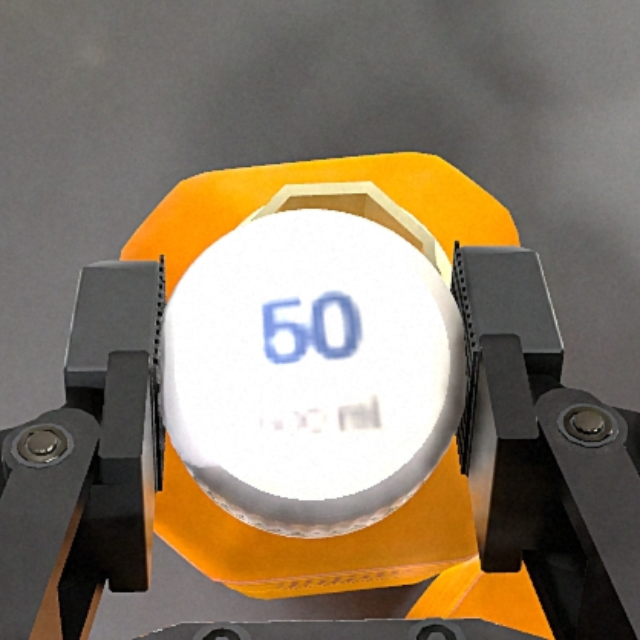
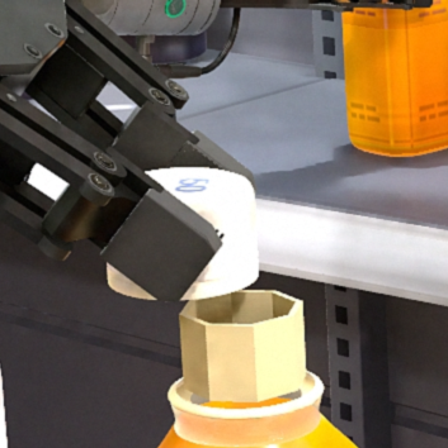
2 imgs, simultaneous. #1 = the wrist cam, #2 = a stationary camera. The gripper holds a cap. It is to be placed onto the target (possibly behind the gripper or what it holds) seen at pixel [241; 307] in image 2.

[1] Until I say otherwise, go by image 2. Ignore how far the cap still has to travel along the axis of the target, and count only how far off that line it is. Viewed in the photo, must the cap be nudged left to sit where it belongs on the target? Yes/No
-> No
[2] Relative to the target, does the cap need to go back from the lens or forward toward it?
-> Forward toward the lens, 5.9 mm.
